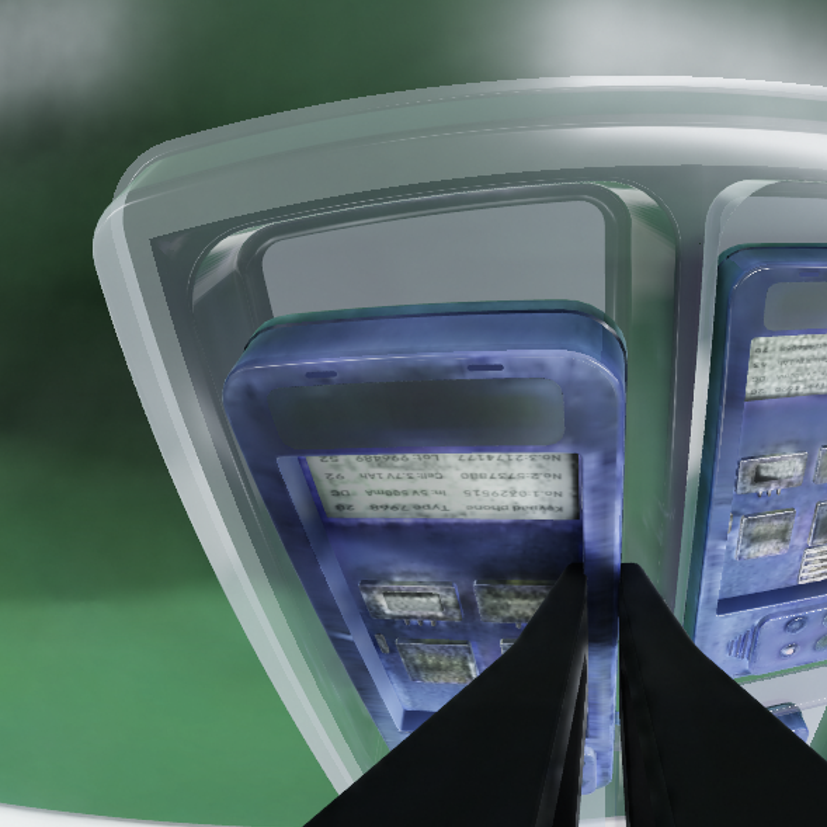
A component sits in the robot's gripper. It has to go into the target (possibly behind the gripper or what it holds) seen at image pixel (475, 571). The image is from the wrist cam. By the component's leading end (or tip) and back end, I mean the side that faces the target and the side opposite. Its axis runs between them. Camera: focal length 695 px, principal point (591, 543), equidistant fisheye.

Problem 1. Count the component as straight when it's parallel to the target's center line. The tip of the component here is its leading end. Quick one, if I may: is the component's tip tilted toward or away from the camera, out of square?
Toward
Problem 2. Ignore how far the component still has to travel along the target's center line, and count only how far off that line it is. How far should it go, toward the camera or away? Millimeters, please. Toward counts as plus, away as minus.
-5.3 mm
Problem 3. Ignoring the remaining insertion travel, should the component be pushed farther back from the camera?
Yes.
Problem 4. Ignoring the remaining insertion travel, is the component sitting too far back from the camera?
No.
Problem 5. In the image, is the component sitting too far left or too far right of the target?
Right
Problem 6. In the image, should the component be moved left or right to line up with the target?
Left
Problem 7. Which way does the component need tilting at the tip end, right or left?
Left
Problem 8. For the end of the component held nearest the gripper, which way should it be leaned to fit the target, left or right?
right
